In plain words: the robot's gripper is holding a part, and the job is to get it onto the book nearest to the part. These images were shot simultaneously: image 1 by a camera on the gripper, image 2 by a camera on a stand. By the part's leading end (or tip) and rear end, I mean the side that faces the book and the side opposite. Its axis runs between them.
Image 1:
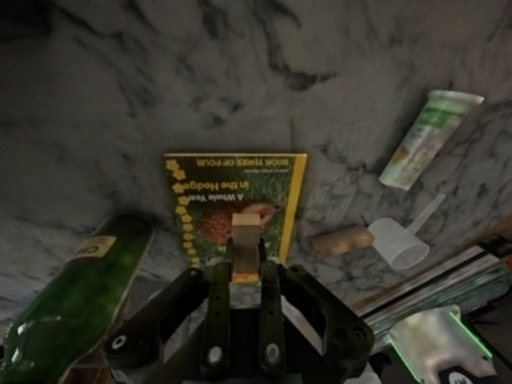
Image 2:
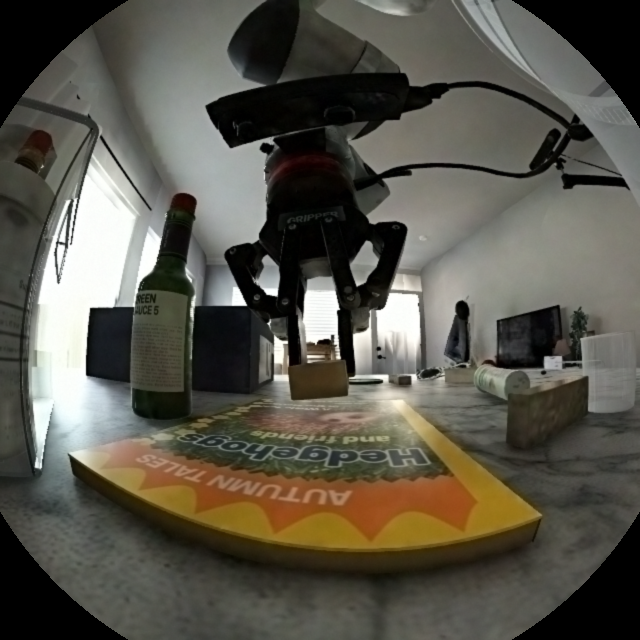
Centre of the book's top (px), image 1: (239, 234)
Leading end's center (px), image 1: (246, 240)
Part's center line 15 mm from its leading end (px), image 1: (246, 252)
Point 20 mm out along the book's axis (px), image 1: (240, 247)
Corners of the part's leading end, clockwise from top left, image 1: (233, 213), (260, 212), (257, 262), (236, 262)
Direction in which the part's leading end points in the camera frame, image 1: [-0.04, -0.54, 0.84]
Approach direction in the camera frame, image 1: [-0.14, -0.51, 0.85]
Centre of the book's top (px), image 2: (313, 426)
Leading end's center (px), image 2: (327, 388)
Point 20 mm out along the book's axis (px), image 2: (313, 390)
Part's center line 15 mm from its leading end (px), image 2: (324, 362)
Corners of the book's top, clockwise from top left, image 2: (67, 453), (263, 397), (403, 399), (543, 515)
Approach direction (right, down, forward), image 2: [0.00, 0.99, -0.16]
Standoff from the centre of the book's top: 20.3 mm
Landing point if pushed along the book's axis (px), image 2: (327, 422)
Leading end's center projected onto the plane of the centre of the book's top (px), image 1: (245, 227)
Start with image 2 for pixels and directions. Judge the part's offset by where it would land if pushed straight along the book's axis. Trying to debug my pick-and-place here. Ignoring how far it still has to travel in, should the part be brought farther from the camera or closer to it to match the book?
Closer
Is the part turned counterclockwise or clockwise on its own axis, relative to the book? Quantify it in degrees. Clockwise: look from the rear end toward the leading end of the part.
Counterclockwise, 2 deg
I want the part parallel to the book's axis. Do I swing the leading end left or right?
Left
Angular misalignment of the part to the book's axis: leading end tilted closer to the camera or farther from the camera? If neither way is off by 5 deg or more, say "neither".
neither
